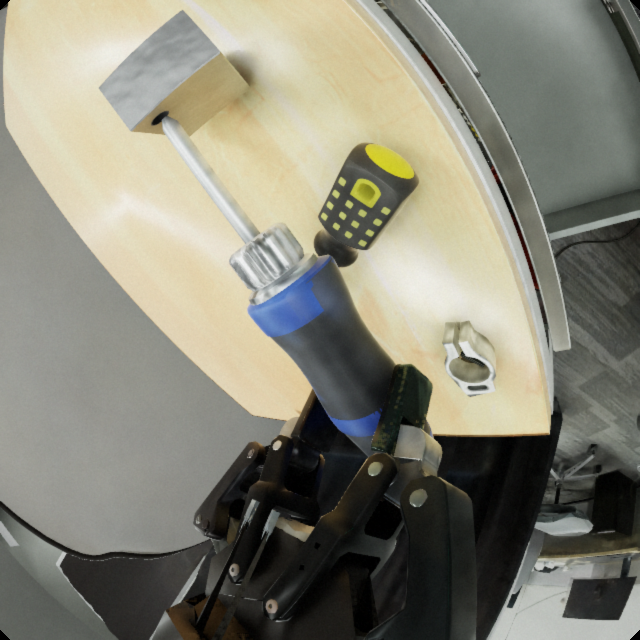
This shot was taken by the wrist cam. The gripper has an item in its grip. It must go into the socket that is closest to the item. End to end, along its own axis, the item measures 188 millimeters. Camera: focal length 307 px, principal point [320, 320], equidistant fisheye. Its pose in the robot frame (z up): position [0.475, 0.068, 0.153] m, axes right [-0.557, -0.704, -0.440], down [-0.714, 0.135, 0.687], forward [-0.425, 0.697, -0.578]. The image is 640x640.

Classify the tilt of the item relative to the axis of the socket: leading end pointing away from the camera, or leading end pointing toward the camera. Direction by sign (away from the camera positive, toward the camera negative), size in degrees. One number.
6
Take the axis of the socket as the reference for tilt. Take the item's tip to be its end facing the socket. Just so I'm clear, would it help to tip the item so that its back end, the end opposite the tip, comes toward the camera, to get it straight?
No
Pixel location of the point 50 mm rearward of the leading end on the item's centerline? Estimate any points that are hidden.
[238, 224]
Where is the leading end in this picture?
[165, 118]
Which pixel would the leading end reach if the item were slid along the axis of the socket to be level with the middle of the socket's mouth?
[160, 113]
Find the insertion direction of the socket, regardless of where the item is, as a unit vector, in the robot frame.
[1.00, 0.00, 0.00]
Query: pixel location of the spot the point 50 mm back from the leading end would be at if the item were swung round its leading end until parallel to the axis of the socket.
[244, 220]
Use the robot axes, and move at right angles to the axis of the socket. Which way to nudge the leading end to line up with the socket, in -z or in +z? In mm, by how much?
-z, 1 mm
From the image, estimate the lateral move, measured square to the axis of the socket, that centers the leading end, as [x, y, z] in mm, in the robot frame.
[0.0, 3.8, -1.3]
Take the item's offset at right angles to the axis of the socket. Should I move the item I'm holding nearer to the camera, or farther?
I should move it farther.
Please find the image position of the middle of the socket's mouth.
[160, 118]
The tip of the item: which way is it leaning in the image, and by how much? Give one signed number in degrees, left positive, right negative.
-3°
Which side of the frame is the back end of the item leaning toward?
Left
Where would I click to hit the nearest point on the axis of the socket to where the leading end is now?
[164, 123]
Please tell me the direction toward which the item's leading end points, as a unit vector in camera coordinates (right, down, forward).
[-0.54, -0.77, -0.33]
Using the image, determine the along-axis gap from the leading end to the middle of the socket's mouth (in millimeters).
3 mm
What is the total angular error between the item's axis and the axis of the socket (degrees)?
6°
